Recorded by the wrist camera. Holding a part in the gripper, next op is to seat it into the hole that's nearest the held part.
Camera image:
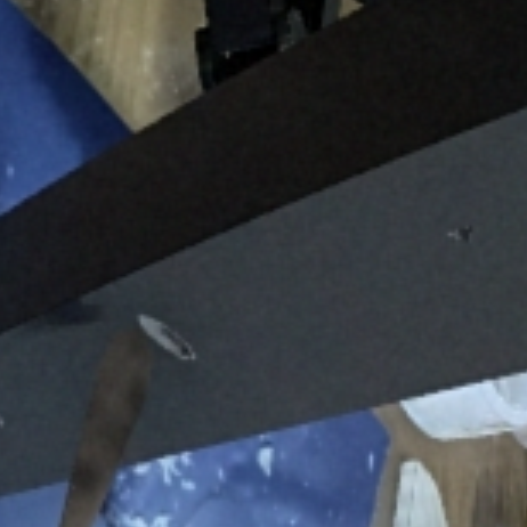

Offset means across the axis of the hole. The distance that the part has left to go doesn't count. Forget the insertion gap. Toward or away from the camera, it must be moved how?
Away from the camera

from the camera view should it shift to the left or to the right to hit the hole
to the right

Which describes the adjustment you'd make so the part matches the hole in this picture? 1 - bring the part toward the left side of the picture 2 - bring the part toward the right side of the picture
2
